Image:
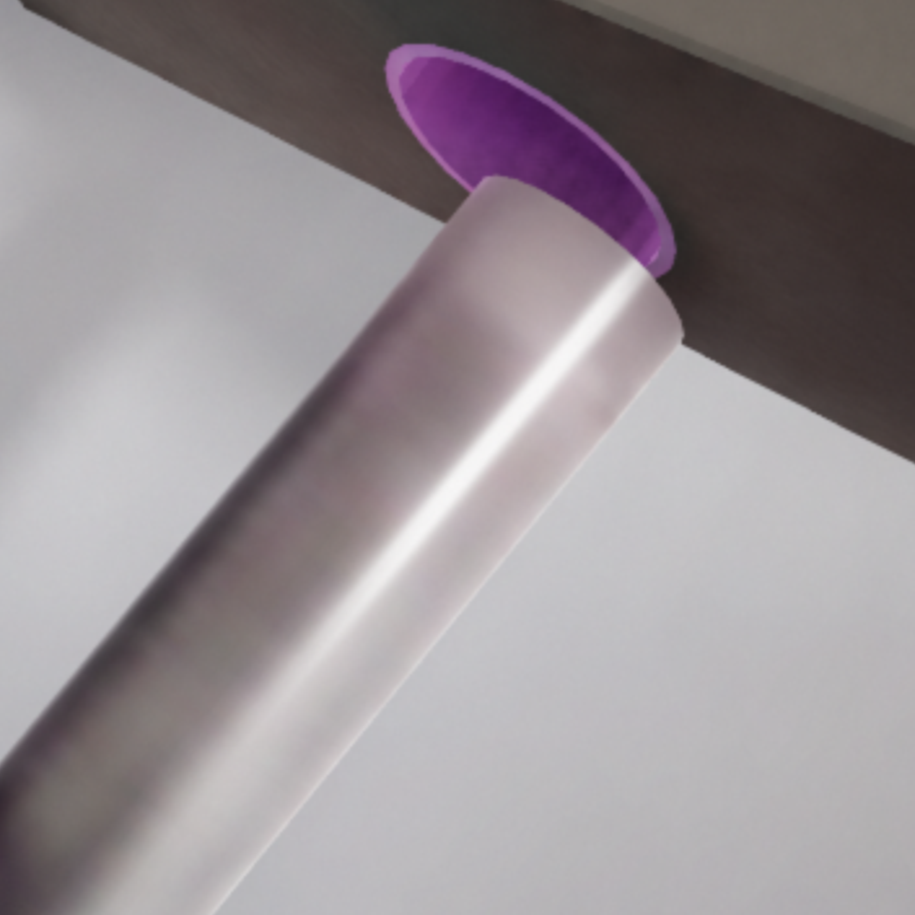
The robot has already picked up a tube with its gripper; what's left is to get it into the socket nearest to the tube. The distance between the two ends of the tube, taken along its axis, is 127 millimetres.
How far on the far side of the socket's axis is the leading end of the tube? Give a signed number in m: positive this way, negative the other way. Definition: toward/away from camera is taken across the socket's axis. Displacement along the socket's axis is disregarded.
-0.001
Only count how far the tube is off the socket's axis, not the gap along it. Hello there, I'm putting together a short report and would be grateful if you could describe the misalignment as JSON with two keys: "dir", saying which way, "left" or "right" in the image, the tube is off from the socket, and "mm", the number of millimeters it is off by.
{"dir": "right", "mm": 8}
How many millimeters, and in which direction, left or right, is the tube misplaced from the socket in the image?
8 mm, right
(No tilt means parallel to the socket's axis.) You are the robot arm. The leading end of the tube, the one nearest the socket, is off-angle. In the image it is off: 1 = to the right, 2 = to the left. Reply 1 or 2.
1
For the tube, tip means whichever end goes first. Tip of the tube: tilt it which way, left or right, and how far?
4° to the left
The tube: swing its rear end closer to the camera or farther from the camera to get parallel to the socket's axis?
closer
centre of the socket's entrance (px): (526, 167)
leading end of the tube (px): (590, 251)
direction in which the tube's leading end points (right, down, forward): [0.64, -0.77, 0.04]
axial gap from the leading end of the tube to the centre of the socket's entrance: 0.003 m
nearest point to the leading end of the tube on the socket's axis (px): (505, 196)
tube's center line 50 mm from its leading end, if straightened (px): (220, 765)
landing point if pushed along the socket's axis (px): (611, 222)
